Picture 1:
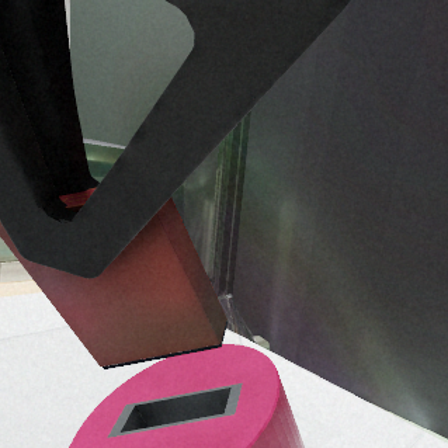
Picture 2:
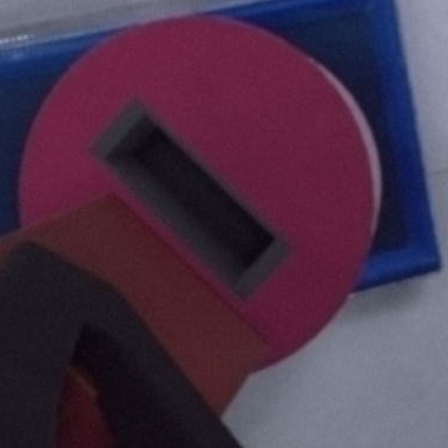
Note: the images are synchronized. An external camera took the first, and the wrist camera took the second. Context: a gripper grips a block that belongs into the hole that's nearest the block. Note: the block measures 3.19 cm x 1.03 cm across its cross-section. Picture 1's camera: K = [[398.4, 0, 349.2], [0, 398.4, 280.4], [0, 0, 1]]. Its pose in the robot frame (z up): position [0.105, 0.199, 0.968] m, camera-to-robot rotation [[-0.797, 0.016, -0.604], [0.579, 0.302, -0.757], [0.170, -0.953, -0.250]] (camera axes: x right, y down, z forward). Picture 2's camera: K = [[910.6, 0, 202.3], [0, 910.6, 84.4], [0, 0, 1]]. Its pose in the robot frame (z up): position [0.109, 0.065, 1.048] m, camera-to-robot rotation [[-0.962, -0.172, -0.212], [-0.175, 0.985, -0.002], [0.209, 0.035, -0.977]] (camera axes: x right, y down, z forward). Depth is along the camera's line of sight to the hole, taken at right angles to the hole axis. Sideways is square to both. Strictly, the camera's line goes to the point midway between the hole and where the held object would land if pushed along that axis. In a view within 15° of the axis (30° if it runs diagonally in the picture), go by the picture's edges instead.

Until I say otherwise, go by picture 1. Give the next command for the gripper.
Tilt the block's tail end 3° to the right and 5° away from the viewer, pivoting on its leading end. Move the block 6 mm to the left and 11 mm away from the viewer. Then guide it straight in.

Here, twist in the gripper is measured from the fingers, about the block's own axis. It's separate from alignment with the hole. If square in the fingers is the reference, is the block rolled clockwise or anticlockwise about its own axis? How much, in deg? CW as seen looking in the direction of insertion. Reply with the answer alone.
1° anticlockwise
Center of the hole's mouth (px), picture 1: (177, 409)
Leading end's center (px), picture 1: (168, 345)
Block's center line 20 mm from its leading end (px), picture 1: (132, 286)
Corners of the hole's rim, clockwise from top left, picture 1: (134, 405), (231, 387), (224, 413), (119, 432)
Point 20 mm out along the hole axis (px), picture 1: (150, 361)
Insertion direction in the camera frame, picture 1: [0.18, 0.86, 0.48]
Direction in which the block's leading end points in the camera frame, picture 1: [0.17, 0.81, 0.57]
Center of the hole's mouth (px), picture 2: (188, 197)
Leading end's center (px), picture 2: (169, 289)
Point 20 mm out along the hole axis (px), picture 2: (159, 207)
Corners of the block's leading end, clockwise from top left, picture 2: (115, 190), (271, 342), (226, 391), (74, 239)
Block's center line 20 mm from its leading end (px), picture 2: (120, 329)
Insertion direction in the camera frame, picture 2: [0.22, 0.04, 0.98]
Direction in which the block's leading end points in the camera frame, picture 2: [0.28, -0.04, 0.96]
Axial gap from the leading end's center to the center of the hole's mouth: 28 mm
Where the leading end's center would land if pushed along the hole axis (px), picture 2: (209, 261)
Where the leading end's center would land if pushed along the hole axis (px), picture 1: (205, 417)

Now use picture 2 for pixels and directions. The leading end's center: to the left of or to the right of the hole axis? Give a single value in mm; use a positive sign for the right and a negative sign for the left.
4
